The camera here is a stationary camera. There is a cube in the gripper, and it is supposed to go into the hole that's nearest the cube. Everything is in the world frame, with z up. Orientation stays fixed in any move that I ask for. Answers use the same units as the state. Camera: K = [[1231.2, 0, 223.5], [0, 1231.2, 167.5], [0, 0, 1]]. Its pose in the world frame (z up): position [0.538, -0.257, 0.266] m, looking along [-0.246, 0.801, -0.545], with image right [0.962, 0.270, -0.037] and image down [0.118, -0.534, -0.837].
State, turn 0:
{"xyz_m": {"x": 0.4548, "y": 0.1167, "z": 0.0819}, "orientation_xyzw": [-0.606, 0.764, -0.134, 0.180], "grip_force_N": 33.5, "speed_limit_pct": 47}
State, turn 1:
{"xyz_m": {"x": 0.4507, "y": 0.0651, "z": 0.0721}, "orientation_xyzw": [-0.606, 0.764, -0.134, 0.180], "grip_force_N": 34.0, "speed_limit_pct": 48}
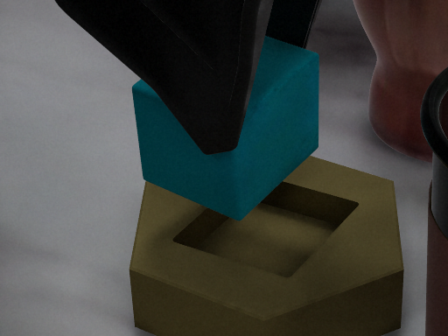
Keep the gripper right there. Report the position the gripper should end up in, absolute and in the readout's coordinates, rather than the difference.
{"x": 0.4507, "y": 0.0651, "z": 0.0721}
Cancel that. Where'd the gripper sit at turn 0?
{"x": 0.4548, "y": 0.1167, "z": 0.0819}
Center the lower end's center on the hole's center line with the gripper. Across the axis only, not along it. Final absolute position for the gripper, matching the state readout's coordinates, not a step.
{"x": 0.4629, "y": 0.0633, "z": 0.0721}
